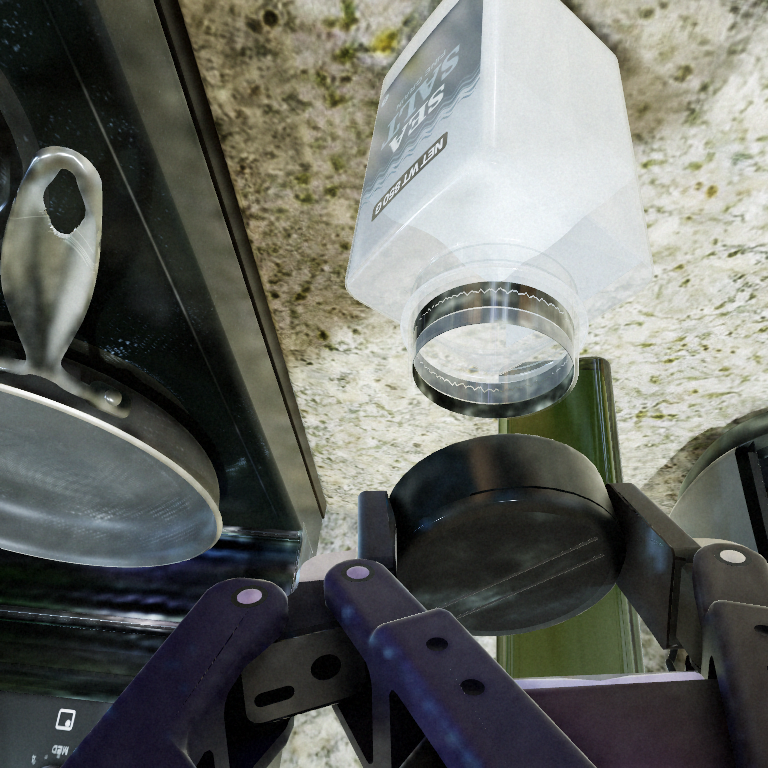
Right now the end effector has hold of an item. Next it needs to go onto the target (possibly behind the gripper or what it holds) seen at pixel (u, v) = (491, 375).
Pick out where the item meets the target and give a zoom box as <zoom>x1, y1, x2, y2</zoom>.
<zoom>260, 180, 680, 600</zoom>
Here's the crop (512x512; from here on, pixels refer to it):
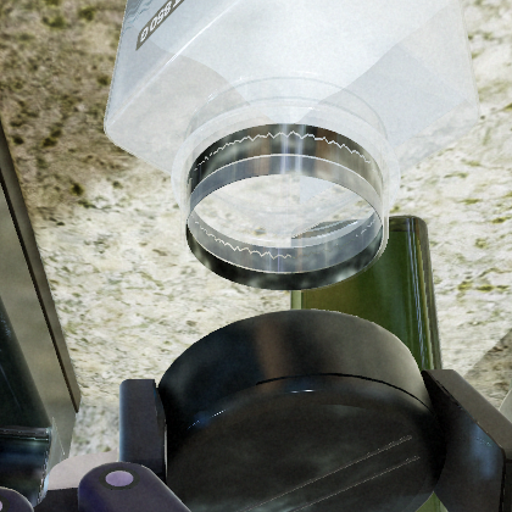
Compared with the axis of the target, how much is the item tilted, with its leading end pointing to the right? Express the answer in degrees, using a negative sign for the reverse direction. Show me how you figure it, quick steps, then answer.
Leading end at (285, 402)
10 mm back along its center line: (293, 442)
If it were straight, that would be at (284, 448)
The difference has a component of 8.7 px to the right
At about 5.13 px/mm, that's 8.7 / 5.13 = 1.7 mm
Its rear end leans asin(1.7 / 10) = 10° that way, so its leading end points to the left
So: -10
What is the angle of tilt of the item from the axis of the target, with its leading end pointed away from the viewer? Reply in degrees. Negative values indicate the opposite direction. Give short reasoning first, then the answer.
If it were straight, the item would be seen about 65° from end-on
It's seen about 52° from end-on
Its rear end leans 65 - 52 = 13° toward the viewer, so its leading end points away from the viewer
So: 13
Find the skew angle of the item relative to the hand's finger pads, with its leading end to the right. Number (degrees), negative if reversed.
0
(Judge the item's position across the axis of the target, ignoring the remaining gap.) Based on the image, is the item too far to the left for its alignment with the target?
No
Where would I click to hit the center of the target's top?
(282, 238)
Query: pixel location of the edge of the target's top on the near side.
(283, 169)
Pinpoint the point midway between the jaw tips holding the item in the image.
(285, 413)
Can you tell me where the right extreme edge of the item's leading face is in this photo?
(418, 390)
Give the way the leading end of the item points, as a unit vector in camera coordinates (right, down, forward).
[-0.04, -0.64, 0.76]
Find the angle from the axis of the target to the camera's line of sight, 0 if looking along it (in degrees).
54
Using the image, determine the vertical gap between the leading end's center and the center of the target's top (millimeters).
42.3
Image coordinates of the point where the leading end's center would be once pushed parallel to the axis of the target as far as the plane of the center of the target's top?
(287, 237)
